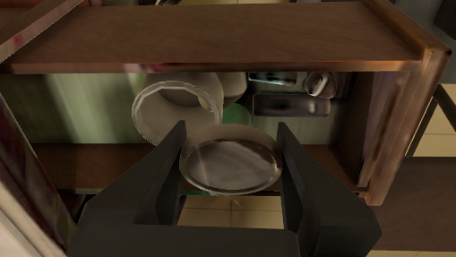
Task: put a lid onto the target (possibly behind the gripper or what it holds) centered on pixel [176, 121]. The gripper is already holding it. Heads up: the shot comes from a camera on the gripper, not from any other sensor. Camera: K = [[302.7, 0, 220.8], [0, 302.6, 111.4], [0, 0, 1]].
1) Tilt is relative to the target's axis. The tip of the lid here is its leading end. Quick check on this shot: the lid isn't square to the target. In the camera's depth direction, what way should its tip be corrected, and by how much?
Away from the camera, 10°

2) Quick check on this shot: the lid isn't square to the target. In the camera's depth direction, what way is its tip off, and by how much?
Toward the camera, 10°

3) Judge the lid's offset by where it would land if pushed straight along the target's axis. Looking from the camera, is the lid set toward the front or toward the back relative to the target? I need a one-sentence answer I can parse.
It is set toward the back.

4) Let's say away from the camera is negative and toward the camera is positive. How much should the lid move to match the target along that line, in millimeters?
+7.5 mm

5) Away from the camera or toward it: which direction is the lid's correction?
Toward the camera.

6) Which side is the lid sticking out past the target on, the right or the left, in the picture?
right

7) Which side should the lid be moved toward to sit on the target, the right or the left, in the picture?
left

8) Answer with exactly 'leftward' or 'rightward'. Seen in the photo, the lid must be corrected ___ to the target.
leftward
